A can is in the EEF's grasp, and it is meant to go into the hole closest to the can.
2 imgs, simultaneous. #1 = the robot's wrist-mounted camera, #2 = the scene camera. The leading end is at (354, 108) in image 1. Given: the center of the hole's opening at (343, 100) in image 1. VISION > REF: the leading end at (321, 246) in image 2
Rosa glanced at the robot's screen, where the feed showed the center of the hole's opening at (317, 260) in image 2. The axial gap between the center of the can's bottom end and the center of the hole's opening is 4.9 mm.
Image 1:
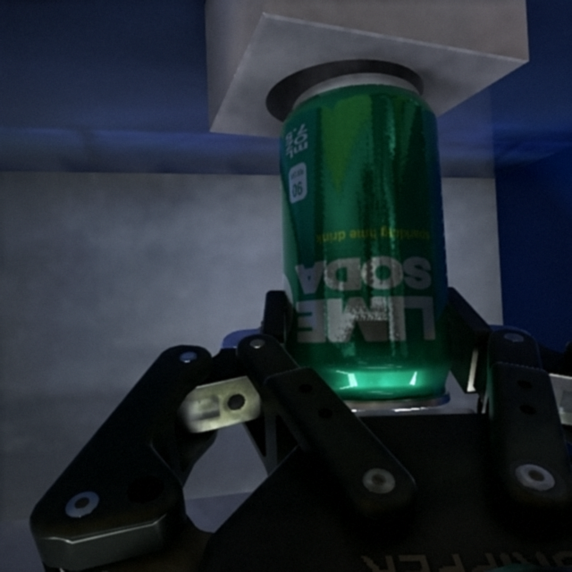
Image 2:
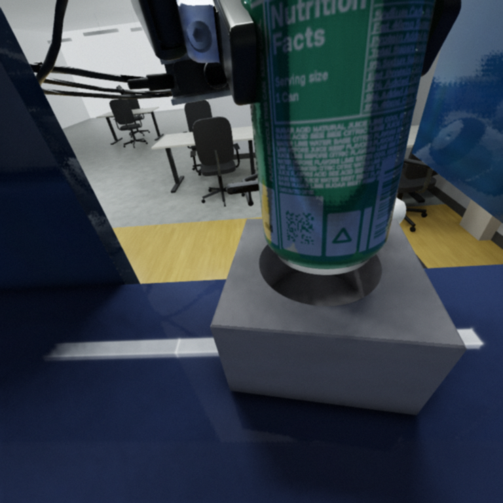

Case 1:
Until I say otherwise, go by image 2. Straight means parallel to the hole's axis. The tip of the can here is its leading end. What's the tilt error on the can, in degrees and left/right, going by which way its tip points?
3° right
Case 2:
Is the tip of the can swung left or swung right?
It's swung right.
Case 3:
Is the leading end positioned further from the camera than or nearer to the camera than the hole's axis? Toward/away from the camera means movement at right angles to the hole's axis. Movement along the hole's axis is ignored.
Further
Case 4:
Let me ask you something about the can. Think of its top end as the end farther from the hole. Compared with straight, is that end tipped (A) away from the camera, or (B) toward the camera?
A
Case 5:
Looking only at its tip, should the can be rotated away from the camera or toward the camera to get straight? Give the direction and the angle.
Away from the camera, 4°
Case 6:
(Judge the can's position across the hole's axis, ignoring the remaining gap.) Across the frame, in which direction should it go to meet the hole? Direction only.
left
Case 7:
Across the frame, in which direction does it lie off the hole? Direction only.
right
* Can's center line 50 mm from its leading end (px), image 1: (360, 240)
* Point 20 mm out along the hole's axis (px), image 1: (345, 152)
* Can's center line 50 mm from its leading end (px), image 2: (325, 141)
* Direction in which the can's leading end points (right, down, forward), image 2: [0.12, 0.83, 0.54]
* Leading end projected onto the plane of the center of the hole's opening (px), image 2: (321, 254)
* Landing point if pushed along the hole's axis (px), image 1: (354, 95)
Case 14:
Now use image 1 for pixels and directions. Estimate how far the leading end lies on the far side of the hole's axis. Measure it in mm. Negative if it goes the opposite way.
-3.5
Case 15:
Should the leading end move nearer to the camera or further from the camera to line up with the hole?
Further
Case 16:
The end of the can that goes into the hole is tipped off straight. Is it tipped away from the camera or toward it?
away
